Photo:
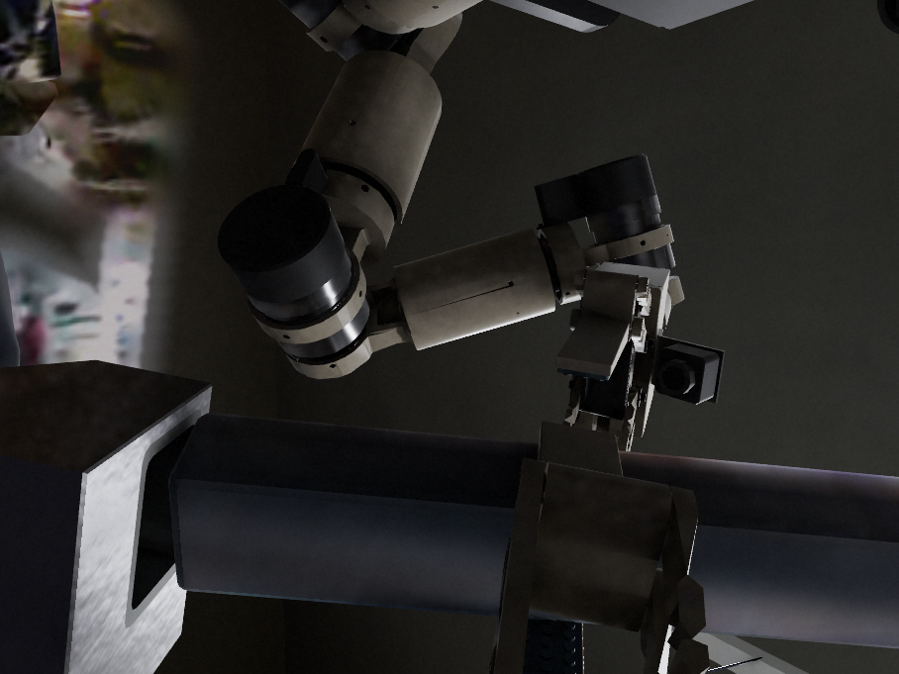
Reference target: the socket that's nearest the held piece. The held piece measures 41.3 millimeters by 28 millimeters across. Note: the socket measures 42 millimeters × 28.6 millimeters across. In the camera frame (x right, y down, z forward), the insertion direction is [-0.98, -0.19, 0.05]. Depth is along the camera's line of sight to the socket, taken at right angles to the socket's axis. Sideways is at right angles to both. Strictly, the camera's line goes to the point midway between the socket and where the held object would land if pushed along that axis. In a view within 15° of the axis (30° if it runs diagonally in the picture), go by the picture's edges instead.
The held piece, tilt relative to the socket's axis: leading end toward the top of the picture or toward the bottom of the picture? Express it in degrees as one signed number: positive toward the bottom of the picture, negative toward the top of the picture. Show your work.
Leading end at (186, 499)
50 mm back along its center line: (371, 515)
If it were straight, that would be at (366, 537)
The difference has a component of 22.5 px toward the top of the picture
At about 3.9 px/mm, that's 22.5 / 3.9 = 5.8 mm
Its tail end leans asin(5.8 / 50) = 7° that way, so its leading end points toward the bottom of the picture
=> 7

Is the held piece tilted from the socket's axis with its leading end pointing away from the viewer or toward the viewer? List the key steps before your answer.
If it were straight, the held piece would be seen about 71° from end-on
It's seen about 75° from end-on
Its tail end leans 75 - 71 = 4° away from the viewer, so its leading end points toward the viewer
=> toward

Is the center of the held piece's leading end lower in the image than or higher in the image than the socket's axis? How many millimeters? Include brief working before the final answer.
Leading end at (186, 499), socket at (165, 512)
Gap along the axis ≈ 3.8 mm
Pushed straight in, it lands at (172, 496)
Its miss has a component of 17.5 px toward the top of the picture
Scale that way ≈ 3.98 px/mm
Offset = 17.5 / 3.98 = 4.4 mm
=> 4.4 mm higher

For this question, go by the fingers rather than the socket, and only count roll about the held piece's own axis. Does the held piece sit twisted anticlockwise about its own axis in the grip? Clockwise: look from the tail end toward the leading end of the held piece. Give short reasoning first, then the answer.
Across its leading end, its midline runs from (169, 537) to (201, 465)
Square in the fingers, that would run from (169, 531) to (201, 470)
So it's rolled about 8° anticlockwise
=> yes

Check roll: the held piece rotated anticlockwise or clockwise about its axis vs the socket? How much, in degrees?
18° anticlockwise

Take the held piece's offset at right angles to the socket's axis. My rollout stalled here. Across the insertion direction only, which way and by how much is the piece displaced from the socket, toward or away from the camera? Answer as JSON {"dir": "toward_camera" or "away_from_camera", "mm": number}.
{"dir": "away_from_camera", "mm": 1.3}

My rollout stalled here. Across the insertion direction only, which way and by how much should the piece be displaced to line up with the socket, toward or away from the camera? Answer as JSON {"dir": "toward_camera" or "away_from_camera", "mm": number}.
{"dir": "toward_camera", "mm": 1.3}
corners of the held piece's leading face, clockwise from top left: (198, 410), (203, 516), (174, 590), (164, 478)
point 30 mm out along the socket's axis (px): (274, 535)
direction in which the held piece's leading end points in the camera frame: [-0.99, -0.10, -0.05]
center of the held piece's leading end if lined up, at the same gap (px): (179, 515)
